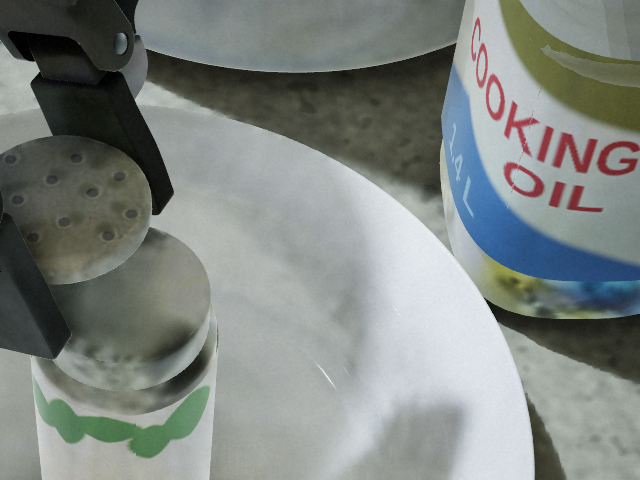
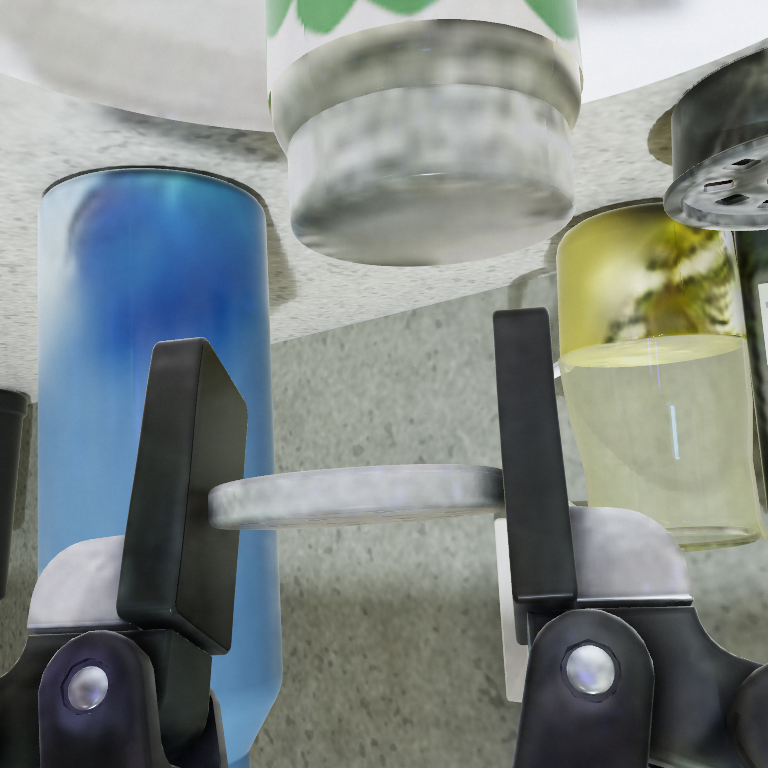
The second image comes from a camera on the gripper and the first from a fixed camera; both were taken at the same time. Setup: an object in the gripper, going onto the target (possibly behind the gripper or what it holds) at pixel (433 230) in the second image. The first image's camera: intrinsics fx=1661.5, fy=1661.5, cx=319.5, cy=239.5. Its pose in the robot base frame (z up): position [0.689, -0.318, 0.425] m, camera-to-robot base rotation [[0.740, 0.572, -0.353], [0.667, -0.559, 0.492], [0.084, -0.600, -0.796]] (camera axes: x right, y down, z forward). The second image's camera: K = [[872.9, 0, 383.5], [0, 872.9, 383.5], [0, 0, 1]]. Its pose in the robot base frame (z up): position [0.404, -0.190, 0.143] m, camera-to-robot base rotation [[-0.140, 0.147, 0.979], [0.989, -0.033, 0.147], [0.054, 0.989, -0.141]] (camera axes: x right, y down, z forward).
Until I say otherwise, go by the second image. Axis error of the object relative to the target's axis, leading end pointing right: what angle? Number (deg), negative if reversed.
-1

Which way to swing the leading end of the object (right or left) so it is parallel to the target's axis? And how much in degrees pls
1° right

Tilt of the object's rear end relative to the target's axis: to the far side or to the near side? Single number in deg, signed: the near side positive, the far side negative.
3

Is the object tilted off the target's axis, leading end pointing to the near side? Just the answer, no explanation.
no

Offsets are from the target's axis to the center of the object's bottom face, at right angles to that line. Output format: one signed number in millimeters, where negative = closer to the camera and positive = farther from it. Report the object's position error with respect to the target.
-7.3

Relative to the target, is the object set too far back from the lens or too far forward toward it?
Too far forward toward the lens, 7.3 mm.

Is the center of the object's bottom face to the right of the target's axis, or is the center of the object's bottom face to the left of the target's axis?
left

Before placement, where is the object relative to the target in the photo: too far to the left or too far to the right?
It's too far to the left.

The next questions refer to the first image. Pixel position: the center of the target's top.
(123, 290)

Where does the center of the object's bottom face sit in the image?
(61, 215)

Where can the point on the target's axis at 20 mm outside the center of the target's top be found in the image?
(122, 238)

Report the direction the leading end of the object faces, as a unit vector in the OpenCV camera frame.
[-0.04, 0.63, 0.77]

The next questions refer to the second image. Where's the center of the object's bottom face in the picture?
(359, 481)

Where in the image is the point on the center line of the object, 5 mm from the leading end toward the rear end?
(361, 519)

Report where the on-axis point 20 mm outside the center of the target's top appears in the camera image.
(441, 366)

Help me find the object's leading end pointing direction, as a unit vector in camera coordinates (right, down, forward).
[-0.06, -0.98, 0.20]

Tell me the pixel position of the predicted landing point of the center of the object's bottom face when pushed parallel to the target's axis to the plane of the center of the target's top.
(346, 218)

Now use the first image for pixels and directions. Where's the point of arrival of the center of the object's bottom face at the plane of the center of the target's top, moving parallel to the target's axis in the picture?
(67, 309)

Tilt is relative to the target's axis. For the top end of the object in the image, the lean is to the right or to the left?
left
